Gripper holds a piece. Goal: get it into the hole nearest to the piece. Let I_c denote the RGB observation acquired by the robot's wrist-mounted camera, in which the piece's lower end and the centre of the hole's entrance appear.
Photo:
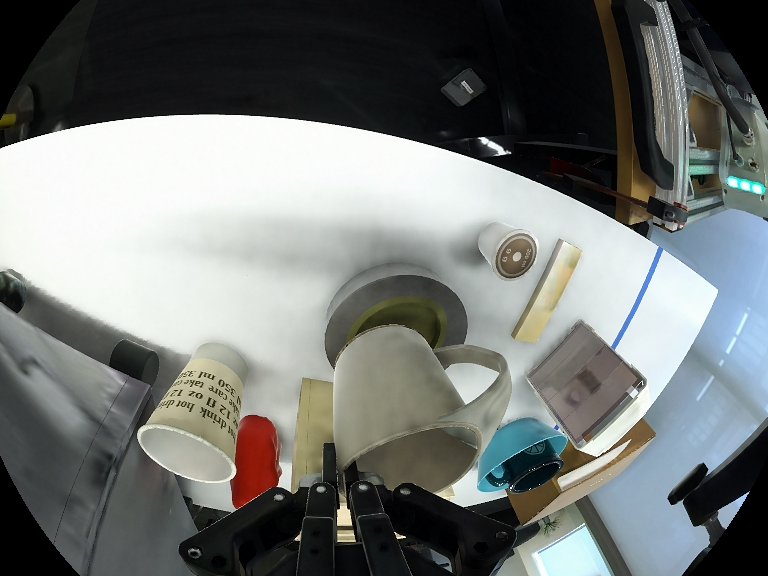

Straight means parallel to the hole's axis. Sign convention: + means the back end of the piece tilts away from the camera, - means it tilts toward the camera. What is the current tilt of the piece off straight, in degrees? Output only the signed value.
-4
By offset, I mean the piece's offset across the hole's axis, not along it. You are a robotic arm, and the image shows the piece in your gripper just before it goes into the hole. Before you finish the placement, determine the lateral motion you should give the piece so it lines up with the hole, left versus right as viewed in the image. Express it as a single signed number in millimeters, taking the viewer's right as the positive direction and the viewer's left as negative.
+19 mm
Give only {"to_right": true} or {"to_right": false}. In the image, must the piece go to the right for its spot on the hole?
{"to_right": true}
